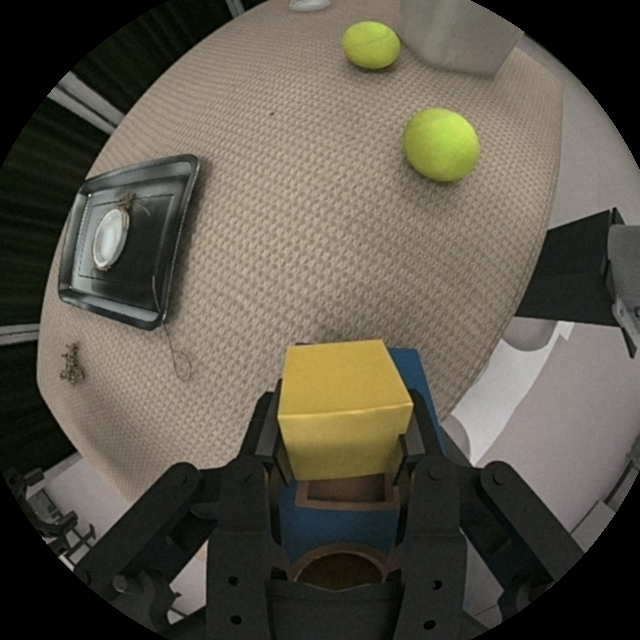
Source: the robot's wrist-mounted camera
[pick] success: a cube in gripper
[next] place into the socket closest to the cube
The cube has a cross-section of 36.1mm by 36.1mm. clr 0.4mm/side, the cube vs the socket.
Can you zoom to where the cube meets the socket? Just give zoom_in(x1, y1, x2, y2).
zoom_in(230, 320, 460, 550)
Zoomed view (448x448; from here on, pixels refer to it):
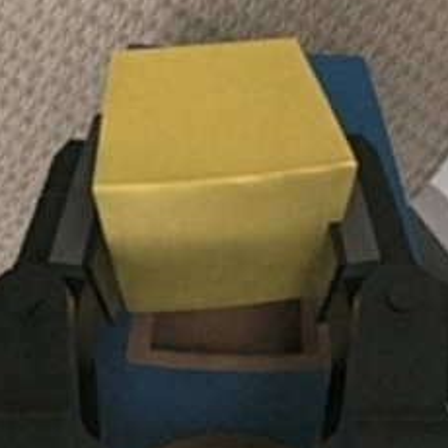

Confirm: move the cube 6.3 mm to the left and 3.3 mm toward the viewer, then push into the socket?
No. That move goes the wrong way. Swing the cube's rear end 5° to the right and 7° toward the viewer, pivoting on its leading end. Turn it 8° clockwise, as seen from its rear end. Move the cube 6.3 mm to the right and 3.3 mm toward the viewer. Then guide it straight in.

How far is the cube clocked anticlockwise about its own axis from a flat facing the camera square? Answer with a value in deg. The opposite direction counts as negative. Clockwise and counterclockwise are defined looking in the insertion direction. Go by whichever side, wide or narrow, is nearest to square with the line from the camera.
6

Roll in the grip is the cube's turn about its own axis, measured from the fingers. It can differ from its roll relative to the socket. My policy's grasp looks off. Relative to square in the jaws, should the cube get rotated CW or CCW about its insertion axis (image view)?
CW

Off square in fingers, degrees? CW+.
-6°
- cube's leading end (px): (215, 234)
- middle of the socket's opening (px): (235, 280)
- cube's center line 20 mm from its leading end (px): (215, 169)
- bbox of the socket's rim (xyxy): [144, 209, 319, 354]
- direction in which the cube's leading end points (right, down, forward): [0.06, 0.90, 0.43]
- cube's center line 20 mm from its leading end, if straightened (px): (223, 181)
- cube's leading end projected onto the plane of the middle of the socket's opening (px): (211, 263)
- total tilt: 9°
